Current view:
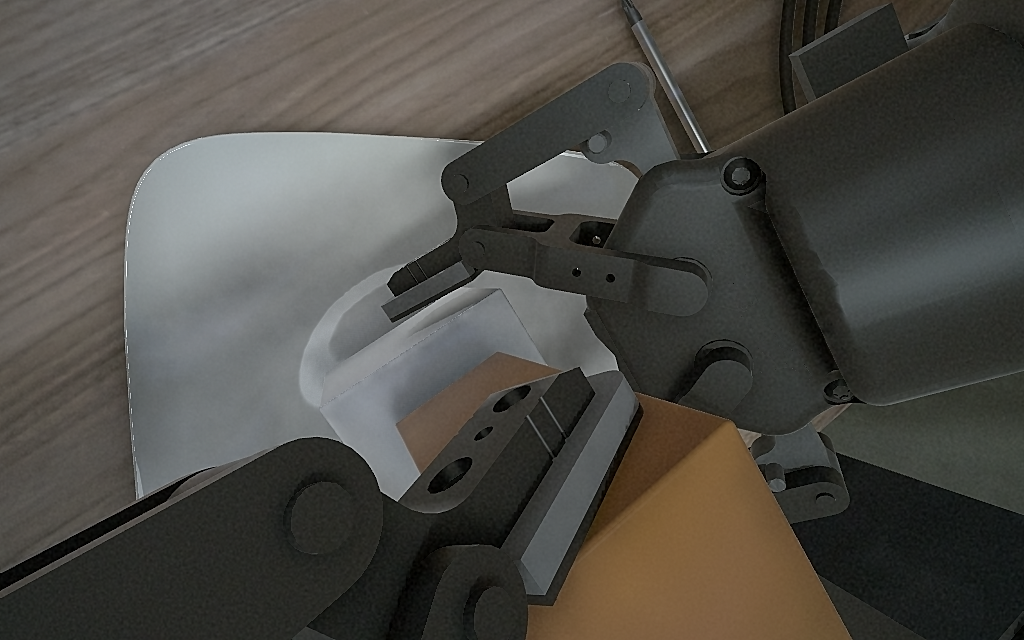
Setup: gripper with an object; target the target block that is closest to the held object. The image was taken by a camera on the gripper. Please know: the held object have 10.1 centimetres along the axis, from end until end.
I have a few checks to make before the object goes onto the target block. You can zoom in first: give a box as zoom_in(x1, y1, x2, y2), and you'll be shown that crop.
zoom_in(70, 10, 700, 640)
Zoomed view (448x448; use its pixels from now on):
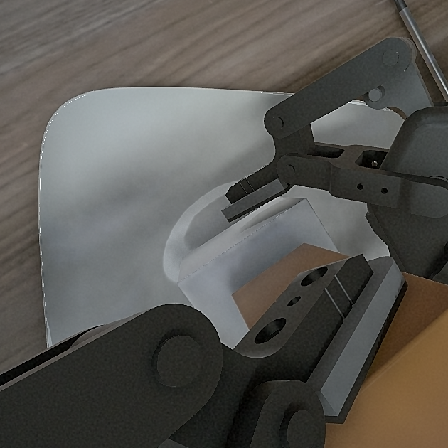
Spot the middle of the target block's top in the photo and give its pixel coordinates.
(284, 298)
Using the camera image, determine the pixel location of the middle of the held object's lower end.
(302, 318)
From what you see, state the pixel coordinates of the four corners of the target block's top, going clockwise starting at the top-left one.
(175, 283), (306, 196), (375, 310), (261, 400)
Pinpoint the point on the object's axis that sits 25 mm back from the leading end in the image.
(322, 336)
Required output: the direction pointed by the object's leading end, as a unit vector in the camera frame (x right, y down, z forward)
[-0.32, -0.03, 0.95]
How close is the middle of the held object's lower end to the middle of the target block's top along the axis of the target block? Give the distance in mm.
8 mm
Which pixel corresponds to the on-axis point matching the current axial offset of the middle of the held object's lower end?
(288, 302)
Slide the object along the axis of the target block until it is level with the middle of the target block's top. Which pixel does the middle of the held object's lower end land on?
(297, 312)
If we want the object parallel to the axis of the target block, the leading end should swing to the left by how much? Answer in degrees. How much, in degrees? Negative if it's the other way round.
-0.8
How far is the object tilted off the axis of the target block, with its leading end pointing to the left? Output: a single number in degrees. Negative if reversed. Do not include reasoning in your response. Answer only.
+0.8
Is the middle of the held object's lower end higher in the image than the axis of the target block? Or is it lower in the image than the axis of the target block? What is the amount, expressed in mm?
7 mm lower
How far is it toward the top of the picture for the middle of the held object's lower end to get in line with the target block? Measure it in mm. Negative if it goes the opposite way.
+7
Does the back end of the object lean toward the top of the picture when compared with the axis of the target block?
yes
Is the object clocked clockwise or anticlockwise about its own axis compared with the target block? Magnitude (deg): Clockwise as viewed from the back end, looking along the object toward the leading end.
0.2 degrees anticlockwise
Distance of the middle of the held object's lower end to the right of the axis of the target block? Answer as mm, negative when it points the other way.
+6
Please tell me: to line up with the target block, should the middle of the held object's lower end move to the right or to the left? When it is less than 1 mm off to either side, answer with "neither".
left
